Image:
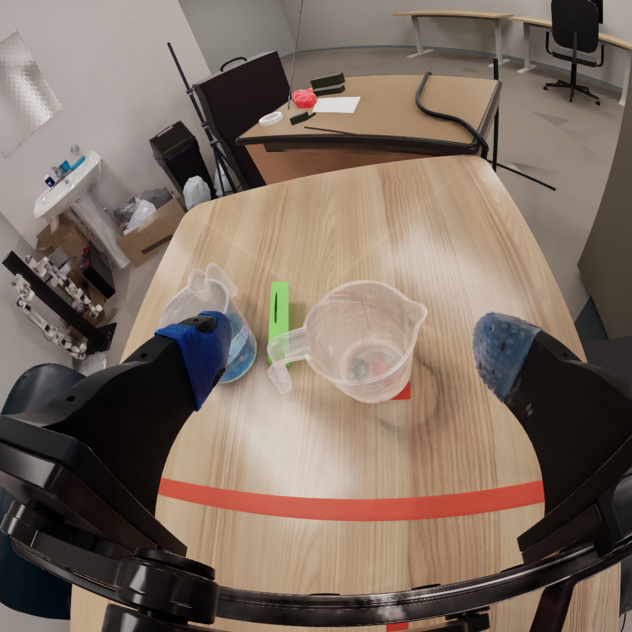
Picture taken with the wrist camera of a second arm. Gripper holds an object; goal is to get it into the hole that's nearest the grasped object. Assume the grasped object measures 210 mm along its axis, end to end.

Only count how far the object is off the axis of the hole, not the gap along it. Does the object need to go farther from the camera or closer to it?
Closer to the camera, by 8 mm.
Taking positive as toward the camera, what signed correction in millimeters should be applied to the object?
+8 mm
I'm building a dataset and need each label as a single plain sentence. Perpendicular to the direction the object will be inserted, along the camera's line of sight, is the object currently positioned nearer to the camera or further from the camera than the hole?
It is positioned further from the camera.
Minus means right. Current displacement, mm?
5 mm
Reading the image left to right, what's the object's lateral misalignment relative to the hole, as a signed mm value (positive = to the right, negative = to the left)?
-5 mm
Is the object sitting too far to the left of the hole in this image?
Yes
